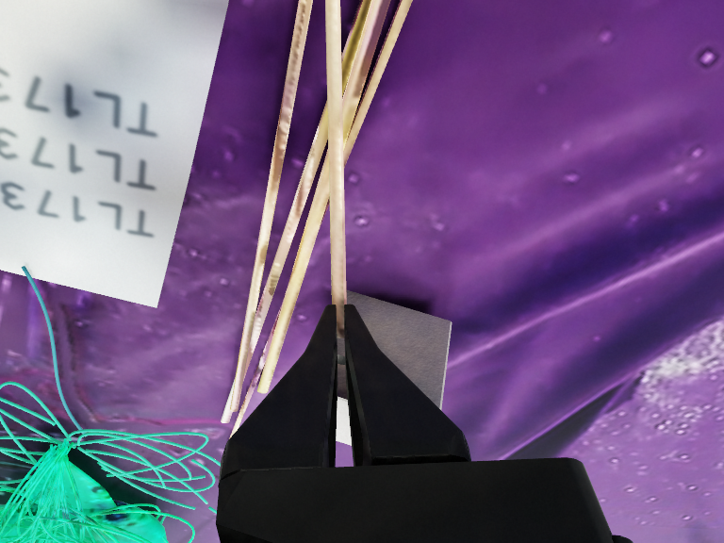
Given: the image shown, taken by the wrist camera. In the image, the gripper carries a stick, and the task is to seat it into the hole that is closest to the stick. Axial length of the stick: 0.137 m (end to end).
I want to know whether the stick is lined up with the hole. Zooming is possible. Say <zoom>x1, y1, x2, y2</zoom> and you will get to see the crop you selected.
<zoom>260, 230, 400, 370</zoom>
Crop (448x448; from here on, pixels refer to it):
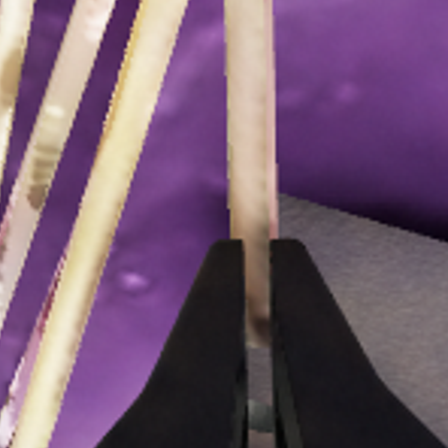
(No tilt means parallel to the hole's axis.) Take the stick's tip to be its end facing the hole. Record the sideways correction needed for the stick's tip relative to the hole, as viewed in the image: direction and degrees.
Left, 11°
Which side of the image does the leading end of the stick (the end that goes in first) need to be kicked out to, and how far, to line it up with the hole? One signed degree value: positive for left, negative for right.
11°
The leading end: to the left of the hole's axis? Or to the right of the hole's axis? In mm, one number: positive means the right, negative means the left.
-2
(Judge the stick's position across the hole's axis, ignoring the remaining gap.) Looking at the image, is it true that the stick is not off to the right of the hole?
Yes
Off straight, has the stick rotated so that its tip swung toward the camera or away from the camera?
Toward the camera
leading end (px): (255, 338)
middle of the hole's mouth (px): (257, 416)
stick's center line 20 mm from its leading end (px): (252, 187)
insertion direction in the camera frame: [-0.20, 0.77, 0.61]
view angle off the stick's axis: 48 deg
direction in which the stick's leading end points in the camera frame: [-0.01, 0.82, 0.57]
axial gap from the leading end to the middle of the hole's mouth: 12 mm
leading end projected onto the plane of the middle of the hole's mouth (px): (237, 412)
